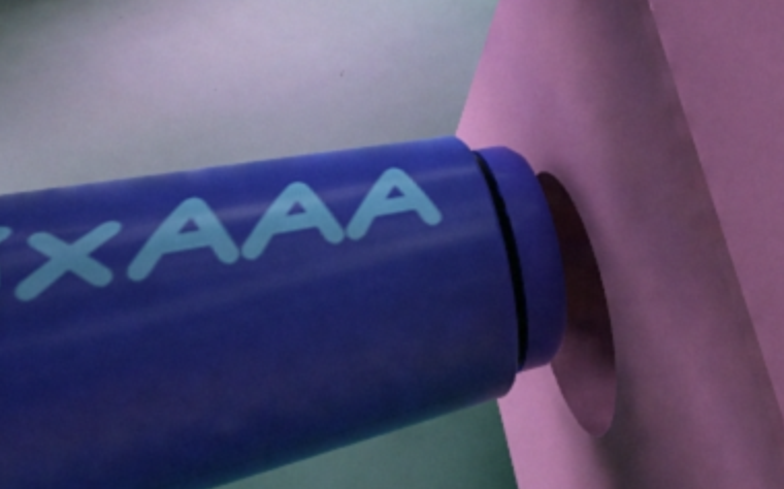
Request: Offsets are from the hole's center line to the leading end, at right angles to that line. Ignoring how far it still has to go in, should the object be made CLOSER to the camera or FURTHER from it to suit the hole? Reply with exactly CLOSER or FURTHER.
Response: FURTHER
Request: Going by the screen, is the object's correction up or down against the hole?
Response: The correction is down on the screen.
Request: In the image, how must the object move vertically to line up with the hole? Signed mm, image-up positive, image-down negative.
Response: -7.1 mm
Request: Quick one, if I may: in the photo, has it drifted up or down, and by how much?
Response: Up, 7.1 mm
